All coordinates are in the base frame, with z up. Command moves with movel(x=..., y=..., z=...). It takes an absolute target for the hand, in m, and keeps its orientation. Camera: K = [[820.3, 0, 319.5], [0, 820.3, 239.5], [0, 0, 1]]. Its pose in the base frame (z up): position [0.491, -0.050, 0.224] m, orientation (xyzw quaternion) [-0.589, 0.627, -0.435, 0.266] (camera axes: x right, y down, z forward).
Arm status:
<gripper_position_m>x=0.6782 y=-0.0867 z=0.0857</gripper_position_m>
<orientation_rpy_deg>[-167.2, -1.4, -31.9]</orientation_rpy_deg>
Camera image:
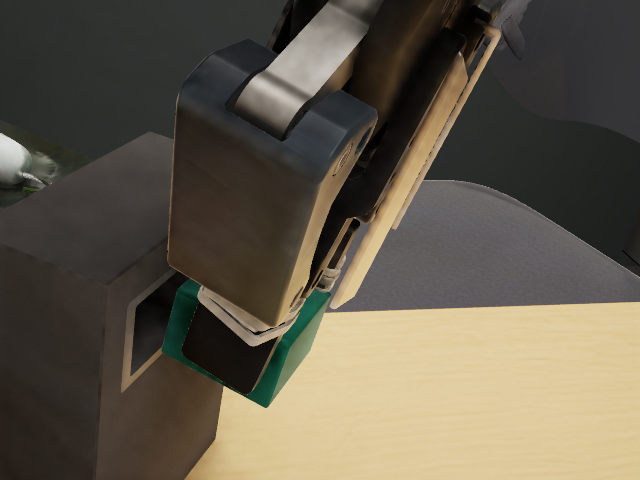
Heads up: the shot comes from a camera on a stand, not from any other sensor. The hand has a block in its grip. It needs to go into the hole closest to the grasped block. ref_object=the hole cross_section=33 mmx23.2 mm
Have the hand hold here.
movel(x=0.6782, y=-0.0867, z=0.0857)
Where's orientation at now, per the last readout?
[-167.2, -1.4, -31.9]
